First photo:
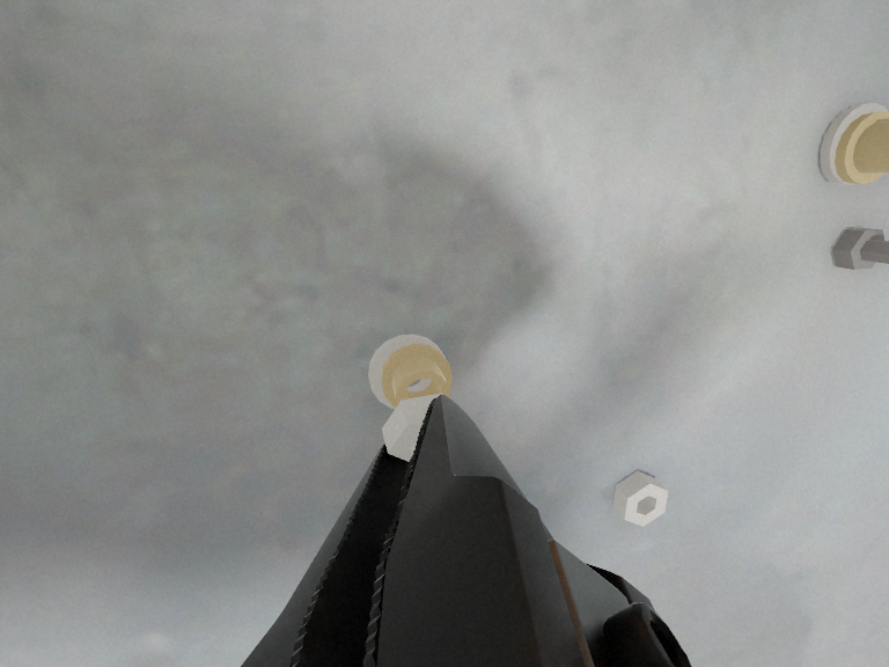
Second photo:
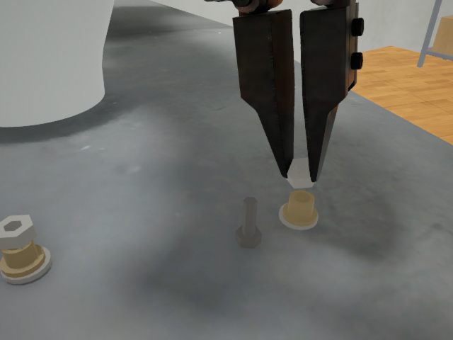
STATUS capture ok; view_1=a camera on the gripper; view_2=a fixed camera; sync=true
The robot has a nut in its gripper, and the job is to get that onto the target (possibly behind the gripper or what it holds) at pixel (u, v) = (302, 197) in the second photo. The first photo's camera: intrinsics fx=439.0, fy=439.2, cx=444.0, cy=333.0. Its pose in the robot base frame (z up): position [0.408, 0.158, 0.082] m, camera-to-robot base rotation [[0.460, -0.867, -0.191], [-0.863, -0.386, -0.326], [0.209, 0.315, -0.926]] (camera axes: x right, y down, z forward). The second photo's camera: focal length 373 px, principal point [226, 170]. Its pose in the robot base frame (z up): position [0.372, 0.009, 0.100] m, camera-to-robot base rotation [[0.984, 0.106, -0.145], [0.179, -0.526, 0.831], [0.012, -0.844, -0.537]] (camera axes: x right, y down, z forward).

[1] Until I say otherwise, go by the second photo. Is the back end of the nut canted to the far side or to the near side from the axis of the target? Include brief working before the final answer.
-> Leading end at [302, 177]
10 mm back along its center line: [299, 158]
If it were straight, that would be at [306, 154]
The difference has a component of 3.2 px to the near side
At about 1.33 px/mm, that's 3.2 / 1.33 = 2.4 mm
Its back end leans asin(2.4 / 10) = 14° that way, so its leading end points to the far side
=> Near side
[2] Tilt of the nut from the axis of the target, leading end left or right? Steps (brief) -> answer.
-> Leading end at [302, 177]
10 mm back along its center line: [299, 158]
If it were straight, that would be at [306, 154]
The difference has a component of 6.3 px left
At about 2.74 px/mm, that's 6.3 / 2.74 = 2.3 mm
Its back end leans asin(2.3 / 10) = 13° that way, so its leading end points right
=> Right
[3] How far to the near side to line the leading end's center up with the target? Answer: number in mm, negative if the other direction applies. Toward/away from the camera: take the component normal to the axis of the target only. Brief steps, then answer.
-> The second photo: leading end at [302, 177], target at [302, 197]
The first photo: leading end at [421, 420], target at [423, 396]
Let g be the gap along the axis, d the offset away from the second photo's camera, and s the offset to the right in the second photo
s ≈ -0.9 mm
In the second photo it looks 7.7 mm out along the axis: 0.81 g + 0.58 d = 7.7
In the first photo it looks 3.6 mm out along the axis: 0.47 g - 0.67 d - 0.58 s = 3.6
Solving: g = 8.5 mm, d = 1.4 mm
=> 1.4
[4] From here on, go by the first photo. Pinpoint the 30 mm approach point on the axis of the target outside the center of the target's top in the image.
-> [465, 511]
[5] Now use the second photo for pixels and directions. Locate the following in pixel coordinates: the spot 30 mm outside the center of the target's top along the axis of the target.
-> [312, 128]
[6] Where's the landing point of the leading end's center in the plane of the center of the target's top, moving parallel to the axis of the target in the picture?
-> [300, 195]
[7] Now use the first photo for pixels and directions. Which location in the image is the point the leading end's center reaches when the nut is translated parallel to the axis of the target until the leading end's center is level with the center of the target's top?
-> [414, 397]
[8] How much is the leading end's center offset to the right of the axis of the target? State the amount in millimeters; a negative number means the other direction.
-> -1.6
